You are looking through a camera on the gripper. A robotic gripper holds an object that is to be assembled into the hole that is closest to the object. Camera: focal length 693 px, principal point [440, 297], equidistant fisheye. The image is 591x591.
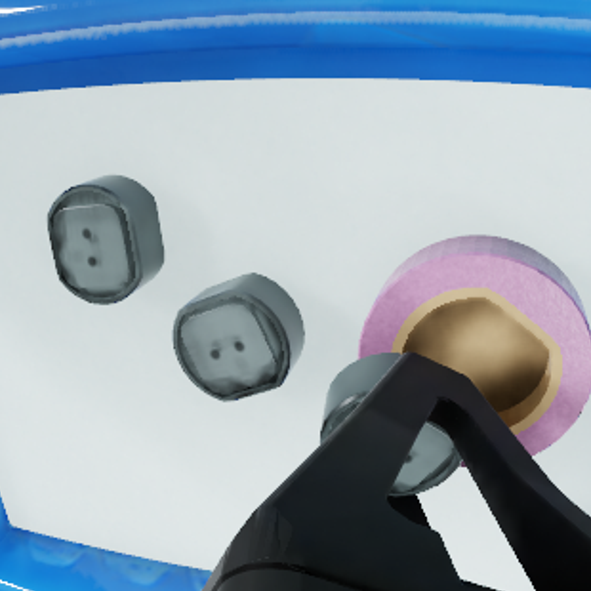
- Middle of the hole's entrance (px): [475, 369]
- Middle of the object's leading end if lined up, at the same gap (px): [474, 378]
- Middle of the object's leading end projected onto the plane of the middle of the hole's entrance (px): [397, 396]

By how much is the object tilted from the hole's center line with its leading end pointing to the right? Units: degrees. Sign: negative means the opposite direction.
-9

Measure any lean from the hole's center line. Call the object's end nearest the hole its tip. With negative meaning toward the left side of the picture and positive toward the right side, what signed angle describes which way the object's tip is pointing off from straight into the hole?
-9°

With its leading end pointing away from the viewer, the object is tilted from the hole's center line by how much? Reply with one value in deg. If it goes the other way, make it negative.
-9

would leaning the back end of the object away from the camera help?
no

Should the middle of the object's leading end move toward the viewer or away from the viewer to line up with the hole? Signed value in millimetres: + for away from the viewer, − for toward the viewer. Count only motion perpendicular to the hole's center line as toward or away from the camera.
-10

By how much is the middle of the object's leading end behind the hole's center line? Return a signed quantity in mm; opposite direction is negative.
10

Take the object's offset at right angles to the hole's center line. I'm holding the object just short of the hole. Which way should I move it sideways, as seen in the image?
Right.
